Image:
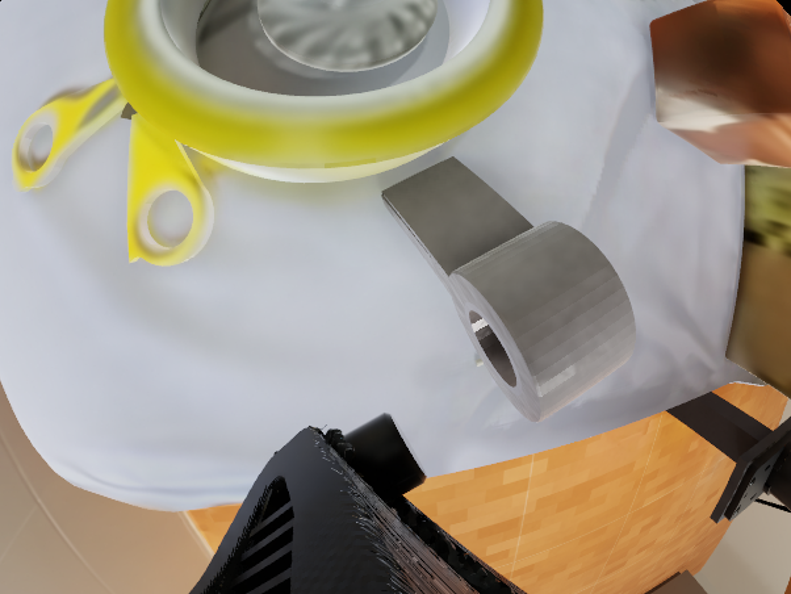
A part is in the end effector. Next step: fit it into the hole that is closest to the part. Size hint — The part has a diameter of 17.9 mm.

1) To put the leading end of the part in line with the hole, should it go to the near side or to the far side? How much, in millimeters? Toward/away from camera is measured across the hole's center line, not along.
Far side, 1 mm

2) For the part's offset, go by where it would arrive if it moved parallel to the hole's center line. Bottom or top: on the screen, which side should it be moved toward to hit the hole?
top

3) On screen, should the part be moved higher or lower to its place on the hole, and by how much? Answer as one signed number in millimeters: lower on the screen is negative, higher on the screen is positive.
+9 mm

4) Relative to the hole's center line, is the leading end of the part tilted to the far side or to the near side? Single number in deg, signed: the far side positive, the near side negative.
3.5

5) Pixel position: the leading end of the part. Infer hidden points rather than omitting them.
(408, 444)

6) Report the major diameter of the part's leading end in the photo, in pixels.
82 px

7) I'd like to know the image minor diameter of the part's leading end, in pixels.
4 px

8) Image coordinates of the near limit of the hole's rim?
(499, 341)

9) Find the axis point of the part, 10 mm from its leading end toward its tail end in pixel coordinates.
(369, 466)

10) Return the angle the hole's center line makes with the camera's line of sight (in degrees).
77.7°

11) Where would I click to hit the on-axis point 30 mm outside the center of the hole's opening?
(376, 416)

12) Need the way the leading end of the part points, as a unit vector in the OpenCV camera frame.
[0.86, -0.50, 0.02]

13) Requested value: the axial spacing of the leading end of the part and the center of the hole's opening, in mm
27 mm

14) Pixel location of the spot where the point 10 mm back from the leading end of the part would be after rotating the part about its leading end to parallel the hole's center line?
(369, 465)

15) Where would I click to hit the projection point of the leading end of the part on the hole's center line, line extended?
(389, 409)

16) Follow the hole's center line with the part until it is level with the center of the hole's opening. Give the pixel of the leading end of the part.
(513, 383)
